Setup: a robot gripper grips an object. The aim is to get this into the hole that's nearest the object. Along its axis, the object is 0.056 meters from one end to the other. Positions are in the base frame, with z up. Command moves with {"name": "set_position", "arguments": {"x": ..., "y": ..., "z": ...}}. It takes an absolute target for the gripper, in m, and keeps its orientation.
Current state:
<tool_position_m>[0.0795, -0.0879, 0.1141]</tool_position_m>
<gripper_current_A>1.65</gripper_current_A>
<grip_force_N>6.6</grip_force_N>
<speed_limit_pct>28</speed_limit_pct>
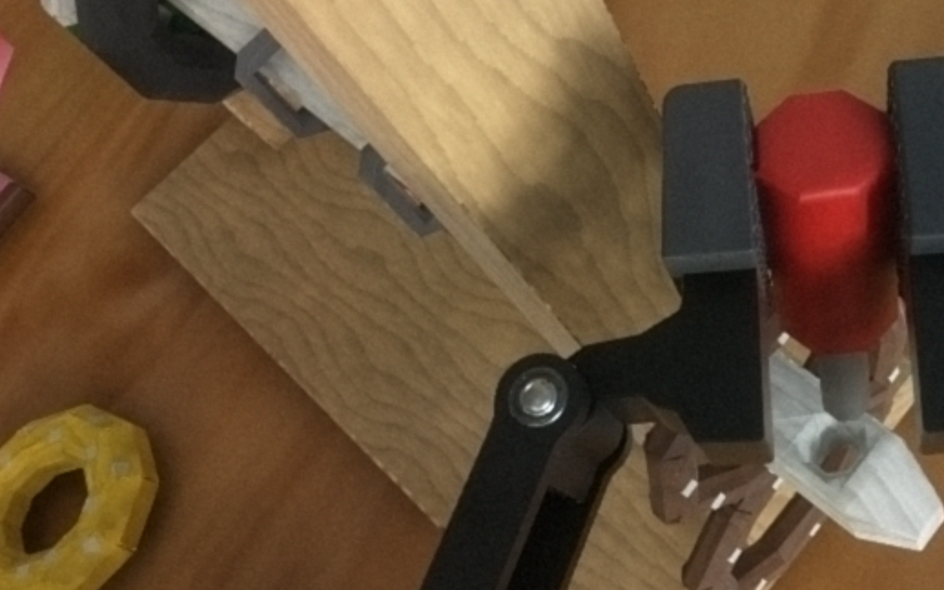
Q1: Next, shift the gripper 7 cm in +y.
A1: {"name": "set_position", "arguments": {"x": 0.0795, "y": -0.0179, "z": 0.1141}}
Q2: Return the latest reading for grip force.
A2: 6.6 N
